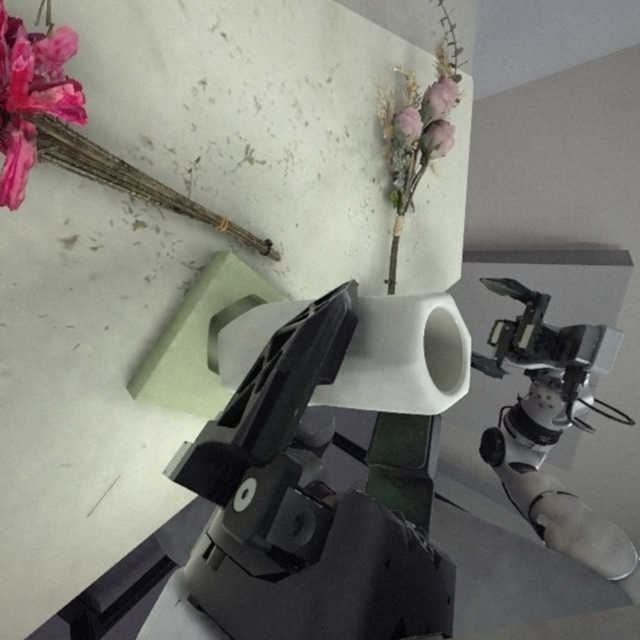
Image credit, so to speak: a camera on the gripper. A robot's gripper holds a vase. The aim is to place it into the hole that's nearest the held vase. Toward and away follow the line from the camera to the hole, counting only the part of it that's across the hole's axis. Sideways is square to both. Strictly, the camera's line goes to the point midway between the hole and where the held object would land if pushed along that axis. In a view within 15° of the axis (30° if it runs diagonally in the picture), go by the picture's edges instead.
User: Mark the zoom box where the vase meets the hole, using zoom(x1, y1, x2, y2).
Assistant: zoom(150, 190, 540, 580)
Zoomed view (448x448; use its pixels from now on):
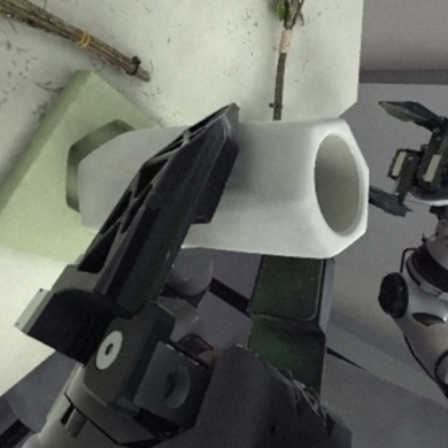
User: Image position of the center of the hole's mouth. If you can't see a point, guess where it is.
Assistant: (114, 172)
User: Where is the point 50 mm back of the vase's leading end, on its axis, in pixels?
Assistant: (171, 187)
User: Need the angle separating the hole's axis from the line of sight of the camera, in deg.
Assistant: 35 degrees
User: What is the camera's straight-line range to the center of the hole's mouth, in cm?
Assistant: 22.4 cm
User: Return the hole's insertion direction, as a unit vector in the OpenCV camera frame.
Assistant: [-0.72, -0.17, 0.68]
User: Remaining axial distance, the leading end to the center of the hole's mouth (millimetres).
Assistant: 20 mm
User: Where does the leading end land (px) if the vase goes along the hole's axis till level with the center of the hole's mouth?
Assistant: (113, 181)
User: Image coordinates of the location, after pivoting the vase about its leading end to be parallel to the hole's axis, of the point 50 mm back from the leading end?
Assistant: (180, 212)
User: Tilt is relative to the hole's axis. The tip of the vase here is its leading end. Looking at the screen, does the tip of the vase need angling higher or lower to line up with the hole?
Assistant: Higher
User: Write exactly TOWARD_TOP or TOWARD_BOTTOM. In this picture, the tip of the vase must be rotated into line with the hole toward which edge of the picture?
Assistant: TOWARD_TOP
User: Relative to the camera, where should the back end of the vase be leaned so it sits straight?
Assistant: Away from the camera
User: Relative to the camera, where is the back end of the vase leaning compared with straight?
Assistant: Toward the camera
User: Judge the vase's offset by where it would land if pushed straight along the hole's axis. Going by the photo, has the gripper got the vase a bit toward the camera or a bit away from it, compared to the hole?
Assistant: A bit away from the camera, 3 mm.
